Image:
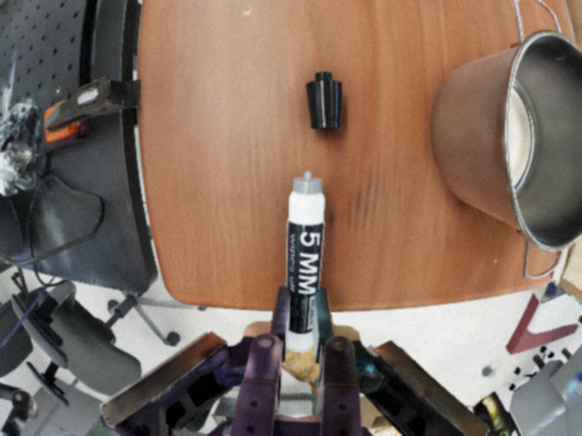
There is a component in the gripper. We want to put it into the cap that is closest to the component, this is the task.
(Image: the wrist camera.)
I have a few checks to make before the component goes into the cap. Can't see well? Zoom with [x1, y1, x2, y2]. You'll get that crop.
[210, 50, 400, 240]
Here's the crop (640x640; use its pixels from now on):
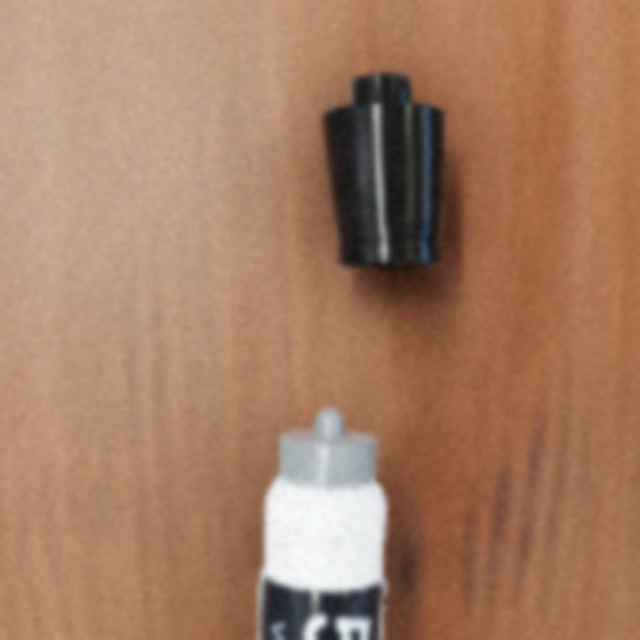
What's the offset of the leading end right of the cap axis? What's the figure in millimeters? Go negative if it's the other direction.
-9
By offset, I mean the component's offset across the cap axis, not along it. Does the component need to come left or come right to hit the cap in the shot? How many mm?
Right, 9 mm
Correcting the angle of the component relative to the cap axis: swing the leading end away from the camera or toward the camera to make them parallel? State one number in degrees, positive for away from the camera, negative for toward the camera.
-1
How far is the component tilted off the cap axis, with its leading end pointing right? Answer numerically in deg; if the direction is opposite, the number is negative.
4
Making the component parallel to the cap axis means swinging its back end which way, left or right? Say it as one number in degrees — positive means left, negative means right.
-4
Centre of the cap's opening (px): (390,265)
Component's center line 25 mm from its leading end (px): (323,585)
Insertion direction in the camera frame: [-0.05, -0.95, -0.31]
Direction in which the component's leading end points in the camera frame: [0.03, -0.95, -0.30]
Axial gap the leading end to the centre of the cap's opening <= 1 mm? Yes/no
No
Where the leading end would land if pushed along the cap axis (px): (325,264)
